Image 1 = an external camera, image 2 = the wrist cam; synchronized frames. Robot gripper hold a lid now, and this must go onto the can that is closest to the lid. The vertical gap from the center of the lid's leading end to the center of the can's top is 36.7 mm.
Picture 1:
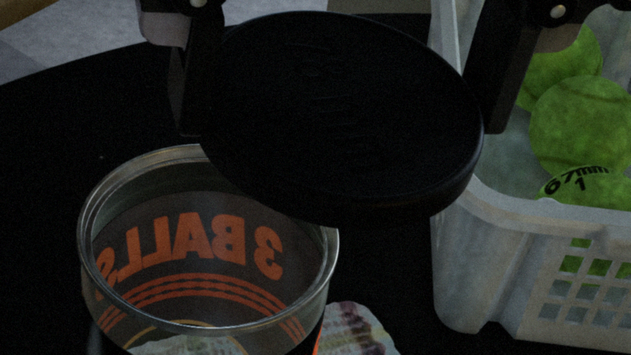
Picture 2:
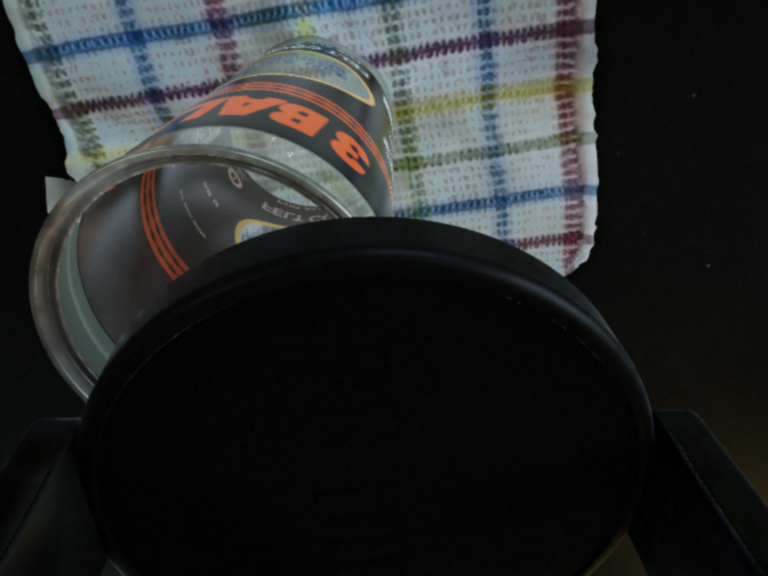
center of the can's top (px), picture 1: (209, 229)
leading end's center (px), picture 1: (335, 123)
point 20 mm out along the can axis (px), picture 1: (213, 178)
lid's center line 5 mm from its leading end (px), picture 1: (339, 110)
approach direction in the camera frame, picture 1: [-0.12, 0.73, 0.67]
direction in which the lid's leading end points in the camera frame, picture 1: [-0.19, 0.70, 0.68]
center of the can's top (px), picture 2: (215, 327)
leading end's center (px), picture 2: (369, 455)
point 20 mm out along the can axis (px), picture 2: (187, 388)
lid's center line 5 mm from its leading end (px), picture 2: (371, 481)
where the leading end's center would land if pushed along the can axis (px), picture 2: (374, 326)
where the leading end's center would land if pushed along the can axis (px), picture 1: (319, 218)

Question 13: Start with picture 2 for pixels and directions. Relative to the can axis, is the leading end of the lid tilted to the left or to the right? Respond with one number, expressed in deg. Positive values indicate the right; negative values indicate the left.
-4

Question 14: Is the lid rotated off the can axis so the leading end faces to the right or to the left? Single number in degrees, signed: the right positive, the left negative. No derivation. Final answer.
-4

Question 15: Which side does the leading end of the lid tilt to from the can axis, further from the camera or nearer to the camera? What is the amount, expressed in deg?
nearer, 1 degree

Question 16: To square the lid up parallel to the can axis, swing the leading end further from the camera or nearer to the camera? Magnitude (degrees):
further, 1 degree

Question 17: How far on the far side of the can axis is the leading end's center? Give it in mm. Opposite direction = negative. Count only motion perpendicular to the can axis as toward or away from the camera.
-9.5
